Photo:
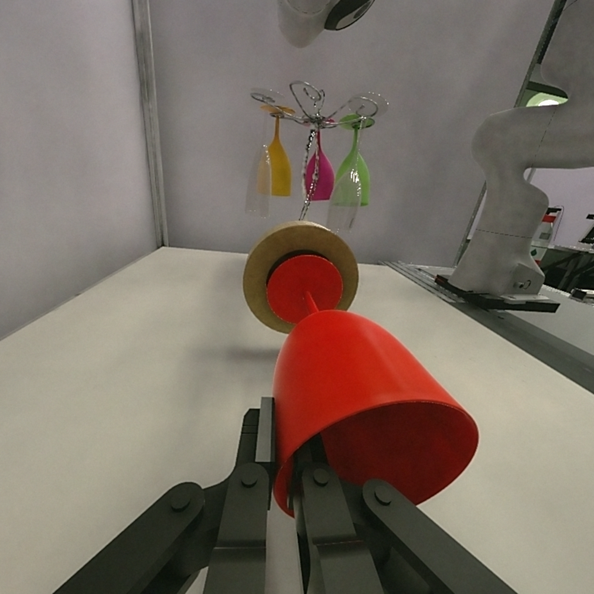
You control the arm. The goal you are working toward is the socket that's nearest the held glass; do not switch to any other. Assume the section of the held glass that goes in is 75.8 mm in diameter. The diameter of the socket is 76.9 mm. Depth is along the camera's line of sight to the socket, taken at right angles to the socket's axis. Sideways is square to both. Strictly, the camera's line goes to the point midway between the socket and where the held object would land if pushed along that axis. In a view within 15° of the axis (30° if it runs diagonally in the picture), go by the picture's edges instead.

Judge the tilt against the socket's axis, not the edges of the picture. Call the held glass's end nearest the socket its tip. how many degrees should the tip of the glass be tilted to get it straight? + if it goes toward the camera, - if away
-3.4°
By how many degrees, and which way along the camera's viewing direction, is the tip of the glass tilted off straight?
3.4° toward the camera
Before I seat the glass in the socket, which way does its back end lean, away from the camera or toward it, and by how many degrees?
Away from the camera, by 3.4 degrees.
